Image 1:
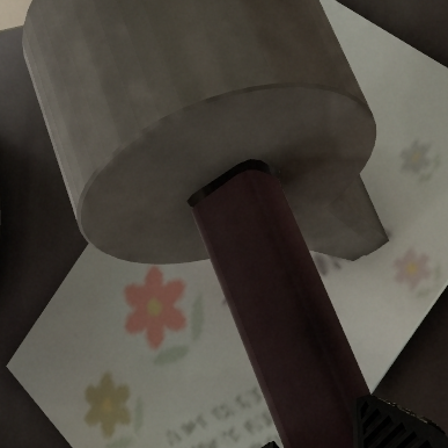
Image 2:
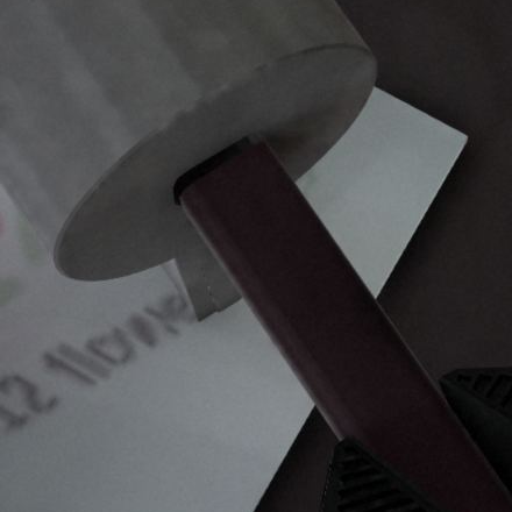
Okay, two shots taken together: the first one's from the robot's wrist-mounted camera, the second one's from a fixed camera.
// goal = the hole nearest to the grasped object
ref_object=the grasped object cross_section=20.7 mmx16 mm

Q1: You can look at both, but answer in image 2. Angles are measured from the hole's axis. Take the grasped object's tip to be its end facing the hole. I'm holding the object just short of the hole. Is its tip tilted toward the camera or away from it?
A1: Toward the camera.
